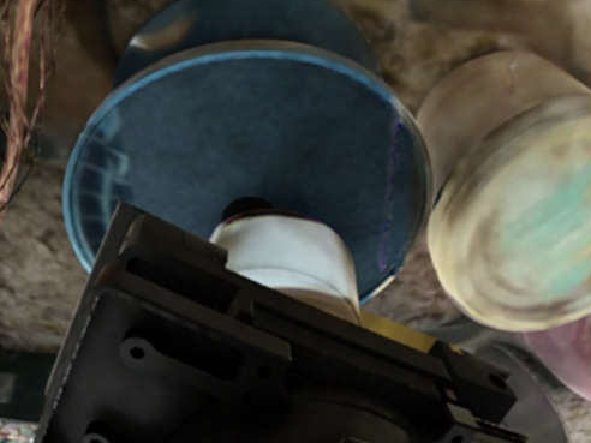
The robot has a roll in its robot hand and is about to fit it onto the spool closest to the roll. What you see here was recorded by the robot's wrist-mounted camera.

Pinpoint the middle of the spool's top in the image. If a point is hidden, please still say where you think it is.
(251, 219)

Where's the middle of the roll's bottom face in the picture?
(278, 267)

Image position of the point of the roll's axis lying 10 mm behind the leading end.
(274, 287)

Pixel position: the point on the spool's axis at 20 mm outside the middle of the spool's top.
(254, 259)

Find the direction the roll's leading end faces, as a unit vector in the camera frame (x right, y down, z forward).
[0.13, -0.59, 0.80]

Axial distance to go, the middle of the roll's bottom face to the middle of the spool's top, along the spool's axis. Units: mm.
11.8 mm

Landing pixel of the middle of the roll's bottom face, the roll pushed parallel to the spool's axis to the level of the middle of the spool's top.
(276, 244)

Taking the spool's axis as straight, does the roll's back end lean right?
No

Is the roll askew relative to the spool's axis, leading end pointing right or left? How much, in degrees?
Right, 12.9 deg

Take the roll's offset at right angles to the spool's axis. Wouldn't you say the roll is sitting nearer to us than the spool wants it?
No

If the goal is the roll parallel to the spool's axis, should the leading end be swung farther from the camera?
No
